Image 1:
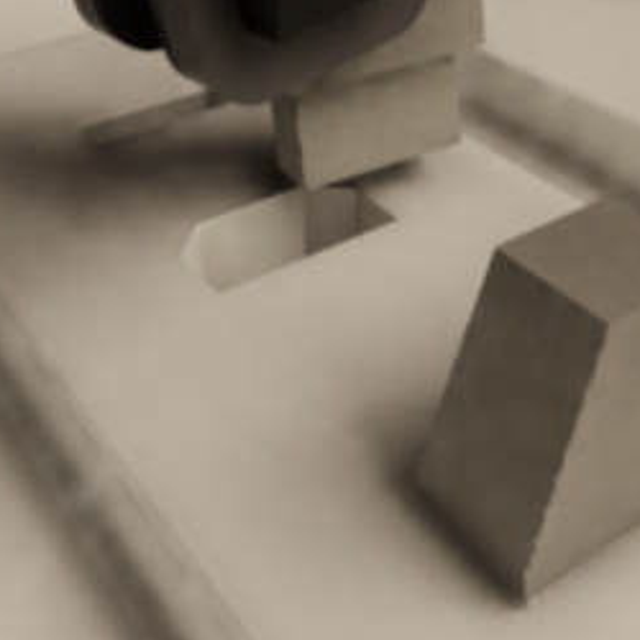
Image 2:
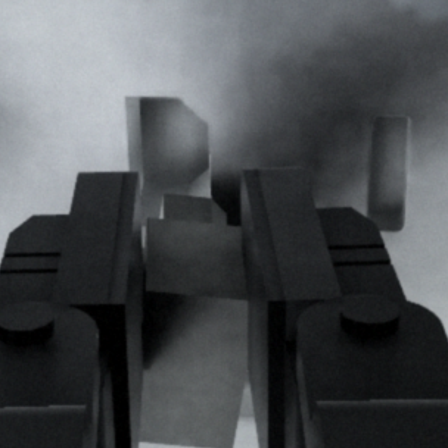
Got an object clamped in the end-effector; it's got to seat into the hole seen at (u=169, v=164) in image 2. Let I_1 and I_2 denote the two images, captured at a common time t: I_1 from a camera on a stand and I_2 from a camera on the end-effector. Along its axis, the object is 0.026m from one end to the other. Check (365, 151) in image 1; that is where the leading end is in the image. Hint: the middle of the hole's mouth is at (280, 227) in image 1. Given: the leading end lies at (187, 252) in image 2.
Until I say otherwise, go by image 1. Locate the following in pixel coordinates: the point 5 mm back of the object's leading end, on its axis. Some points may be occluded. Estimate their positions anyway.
(360, 102)

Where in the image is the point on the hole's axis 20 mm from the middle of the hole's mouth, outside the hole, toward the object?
(272, 22)

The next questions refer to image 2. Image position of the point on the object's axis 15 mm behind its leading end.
(189, 318)

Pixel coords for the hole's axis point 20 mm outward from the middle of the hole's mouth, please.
(150, 251)

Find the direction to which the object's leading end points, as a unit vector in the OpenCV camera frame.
[0.02, -0.51, 0.86]

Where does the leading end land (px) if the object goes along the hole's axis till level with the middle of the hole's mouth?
(189, 239)

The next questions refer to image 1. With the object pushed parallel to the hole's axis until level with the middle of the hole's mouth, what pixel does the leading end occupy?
(366, 179)

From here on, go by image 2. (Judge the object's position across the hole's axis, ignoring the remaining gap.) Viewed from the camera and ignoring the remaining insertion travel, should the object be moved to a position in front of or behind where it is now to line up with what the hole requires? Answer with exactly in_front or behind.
in_front

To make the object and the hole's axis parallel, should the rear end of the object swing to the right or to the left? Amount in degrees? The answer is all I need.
6 degrees left

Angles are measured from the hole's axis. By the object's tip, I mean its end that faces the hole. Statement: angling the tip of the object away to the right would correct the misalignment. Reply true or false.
true

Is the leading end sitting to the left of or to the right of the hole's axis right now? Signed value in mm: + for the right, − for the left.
+4

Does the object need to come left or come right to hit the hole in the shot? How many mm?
Left, 4 mm

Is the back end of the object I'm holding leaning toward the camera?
Yes.

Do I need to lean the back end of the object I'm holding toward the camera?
No.
